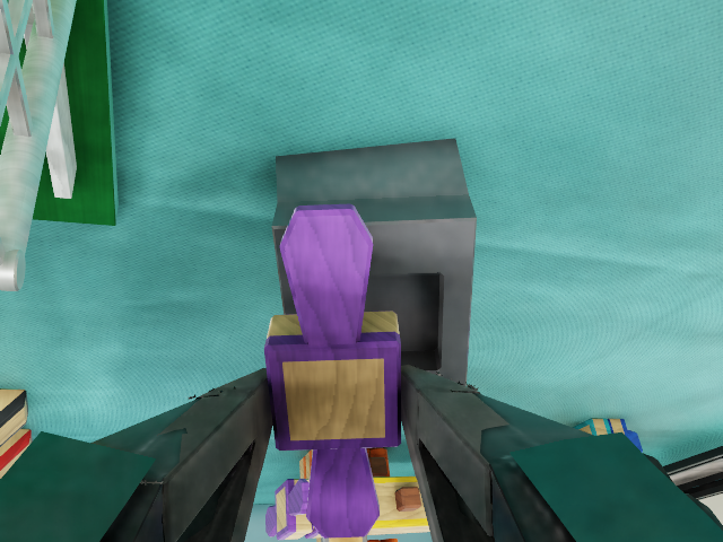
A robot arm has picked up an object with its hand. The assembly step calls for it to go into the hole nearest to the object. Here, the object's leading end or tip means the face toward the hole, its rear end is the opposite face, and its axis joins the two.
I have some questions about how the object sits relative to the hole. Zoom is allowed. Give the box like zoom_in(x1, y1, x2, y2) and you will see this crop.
zoom_in(170, 200, 510, 540)
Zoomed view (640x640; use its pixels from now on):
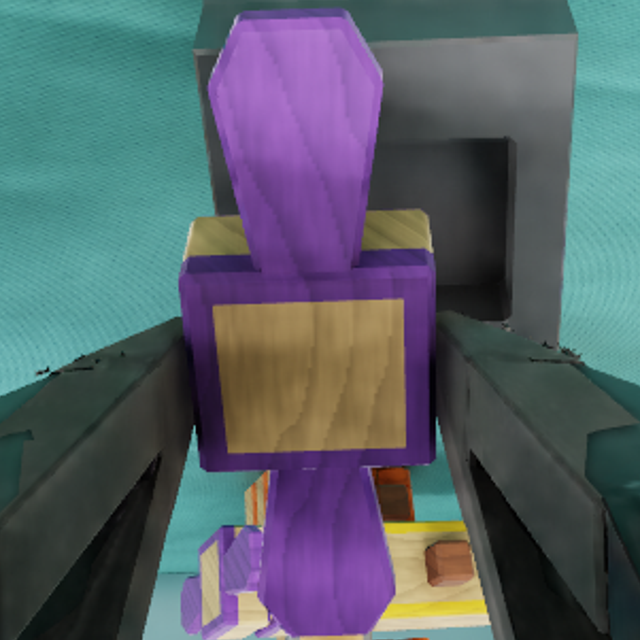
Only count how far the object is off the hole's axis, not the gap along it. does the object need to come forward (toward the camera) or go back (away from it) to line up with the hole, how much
back, 2 mm
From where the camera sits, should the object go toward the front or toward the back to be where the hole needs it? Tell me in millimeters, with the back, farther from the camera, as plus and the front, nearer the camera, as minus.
+2 mm
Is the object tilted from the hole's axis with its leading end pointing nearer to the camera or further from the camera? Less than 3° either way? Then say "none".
further
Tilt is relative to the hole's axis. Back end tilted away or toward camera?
toward
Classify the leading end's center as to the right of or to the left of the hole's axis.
left
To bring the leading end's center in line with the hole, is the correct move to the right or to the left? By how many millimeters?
12 mm right
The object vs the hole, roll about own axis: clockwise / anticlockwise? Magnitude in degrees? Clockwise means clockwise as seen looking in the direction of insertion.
1° clockwise
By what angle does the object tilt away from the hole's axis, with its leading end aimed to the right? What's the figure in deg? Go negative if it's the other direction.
-1
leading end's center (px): (315, 307)
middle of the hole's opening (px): (399, 237)
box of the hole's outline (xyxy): [274, 136, 517, 328]
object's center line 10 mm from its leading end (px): (313, 351)
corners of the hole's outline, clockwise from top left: (274, 146), (517, 136), (511, 320), (292, 328)
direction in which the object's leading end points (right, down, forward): [-0.02, -0.44, 0.90]
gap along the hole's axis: 18 mm
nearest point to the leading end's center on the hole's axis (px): (403, 317)
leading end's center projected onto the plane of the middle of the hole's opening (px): (318, 228)
